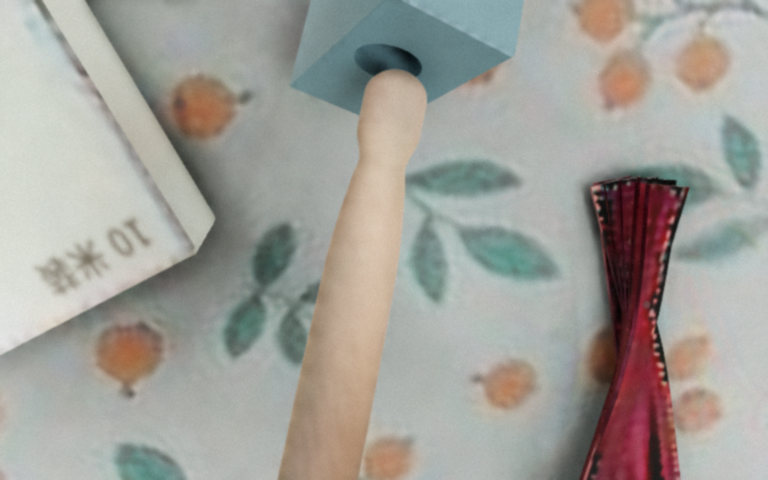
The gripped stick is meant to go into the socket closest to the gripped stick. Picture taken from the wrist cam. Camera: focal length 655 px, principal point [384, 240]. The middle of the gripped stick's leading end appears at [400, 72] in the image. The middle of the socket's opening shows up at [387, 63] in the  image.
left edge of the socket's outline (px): [353, 55]
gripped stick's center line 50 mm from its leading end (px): [358, 281]
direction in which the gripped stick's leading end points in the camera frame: [0.19, -0.96, 0.18]
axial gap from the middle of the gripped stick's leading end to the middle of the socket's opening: 2.9 mm
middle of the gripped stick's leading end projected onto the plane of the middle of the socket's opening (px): [403, 61]
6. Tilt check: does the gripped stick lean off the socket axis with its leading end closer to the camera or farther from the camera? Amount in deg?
closer, 3°
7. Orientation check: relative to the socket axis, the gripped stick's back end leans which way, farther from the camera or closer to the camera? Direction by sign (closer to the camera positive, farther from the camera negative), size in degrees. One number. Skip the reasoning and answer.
-3
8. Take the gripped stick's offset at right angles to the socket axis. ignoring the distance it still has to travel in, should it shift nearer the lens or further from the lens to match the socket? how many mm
further from the lens, 2.4 mm
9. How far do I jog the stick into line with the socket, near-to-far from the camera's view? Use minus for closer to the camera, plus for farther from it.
+2.4 mm
